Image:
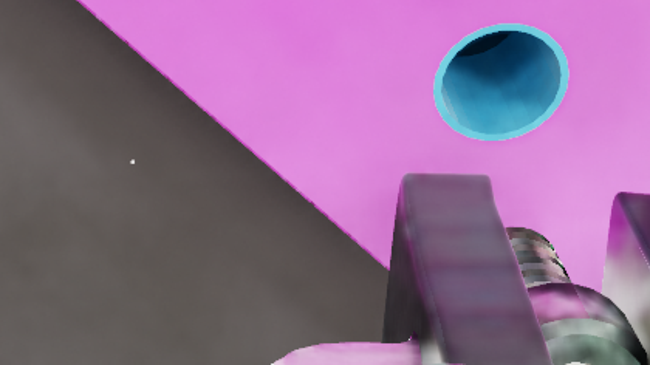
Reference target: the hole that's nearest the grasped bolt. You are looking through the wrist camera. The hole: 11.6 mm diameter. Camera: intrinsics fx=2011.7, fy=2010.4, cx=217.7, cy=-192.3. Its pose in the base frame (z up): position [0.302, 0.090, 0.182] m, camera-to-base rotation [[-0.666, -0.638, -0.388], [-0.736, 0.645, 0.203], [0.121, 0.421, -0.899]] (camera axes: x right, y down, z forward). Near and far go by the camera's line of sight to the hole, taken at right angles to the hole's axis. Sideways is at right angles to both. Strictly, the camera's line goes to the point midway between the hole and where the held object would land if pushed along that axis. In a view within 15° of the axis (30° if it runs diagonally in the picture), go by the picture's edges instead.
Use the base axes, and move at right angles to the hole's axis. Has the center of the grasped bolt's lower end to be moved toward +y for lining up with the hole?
no
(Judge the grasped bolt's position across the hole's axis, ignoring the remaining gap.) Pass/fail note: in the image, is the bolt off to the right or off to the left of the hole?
Off to the left
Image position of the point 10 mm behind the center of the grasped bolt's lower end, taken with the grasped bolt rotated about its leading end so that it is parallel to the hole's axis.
(544, 349)
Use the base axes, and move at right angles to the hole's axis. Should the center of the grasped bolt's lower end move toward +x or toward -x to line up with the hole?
-x
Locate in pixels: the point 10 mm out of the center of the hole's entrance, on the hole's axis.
(528, 142)
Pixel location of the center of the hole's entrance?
(501, 82)
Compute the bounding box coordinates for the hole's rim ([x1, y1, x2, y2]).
[441, 30, 561, 134]
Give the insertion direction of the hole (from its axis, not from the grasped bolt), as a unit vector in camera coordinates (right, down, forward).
[-0.12, -0.42, 0.90]
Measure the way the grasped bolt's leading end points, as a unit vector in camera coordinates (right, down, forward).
[-0.05, -0.19, 0.98]
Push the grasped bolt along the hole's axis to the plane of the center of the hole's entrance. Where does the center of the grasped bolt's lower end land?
(445, 103)
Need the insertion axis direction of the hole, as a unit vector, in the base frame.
[0.00, 0.00, -1.00]
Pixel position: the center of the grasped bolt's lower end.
(513, 270)
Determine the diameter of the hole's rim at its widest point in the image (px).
123
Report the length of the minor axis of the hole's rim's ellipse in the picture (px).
100
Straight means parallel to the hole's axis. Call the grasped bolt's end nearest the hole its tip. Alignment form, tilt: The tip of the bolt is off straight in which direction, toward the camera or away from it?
The tip is off straight by 14° away from the camera.
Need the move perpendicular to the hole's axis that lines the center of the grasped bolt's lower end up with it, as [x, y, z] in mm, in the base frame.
[-2.1, -5.2, 0.0]
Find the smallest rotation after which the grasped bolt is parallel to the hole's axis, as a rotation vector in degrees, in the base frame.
[-6, -13, 0]
